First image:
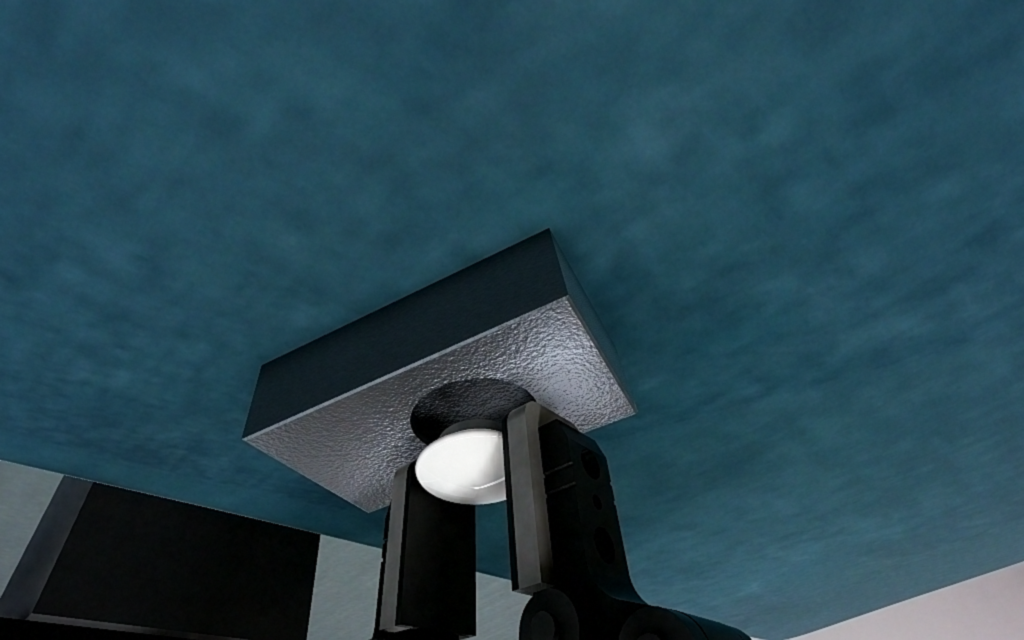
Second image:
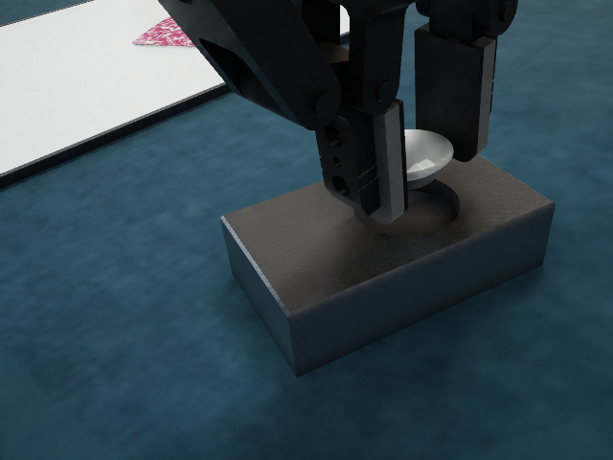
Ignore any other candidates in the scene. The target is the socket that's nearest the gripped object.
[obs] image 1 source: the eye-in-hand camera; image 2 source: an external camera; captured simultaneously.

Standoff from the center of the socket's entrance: 9.1 mm
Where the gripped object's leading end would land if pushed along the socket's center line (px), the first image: [474, 413]
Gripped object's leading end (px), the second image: [404, 173]
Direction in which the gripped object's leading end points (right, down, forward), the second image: [0.15, 0.82, 0.56]
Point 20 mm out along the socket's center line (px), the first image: [481, 490]
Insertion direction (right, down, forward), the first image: [-0.12, -0.70, 0.71]
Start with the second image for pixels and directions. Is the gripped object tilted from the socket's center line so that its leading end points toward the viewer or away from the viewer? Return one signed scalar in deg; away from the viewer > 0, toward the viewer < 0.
-3
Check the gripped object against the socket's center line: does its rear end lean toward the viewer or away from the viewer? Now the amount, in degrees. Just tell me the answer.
Away, 3°
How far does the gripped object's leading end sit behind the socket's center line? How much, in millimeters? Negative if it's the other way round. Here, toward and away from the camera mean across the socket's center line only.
2.6
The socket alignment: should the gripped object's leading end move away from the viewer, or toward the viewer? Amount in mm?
Toward, 2.6 mm
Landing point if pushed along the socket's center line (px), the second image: [404, 198]
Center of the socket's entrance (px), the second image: [405, 203]
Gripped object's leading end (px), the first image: [477, 444]
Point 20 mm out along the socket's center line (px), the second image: [406, 146]
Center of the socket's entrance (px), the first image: [475, 419]
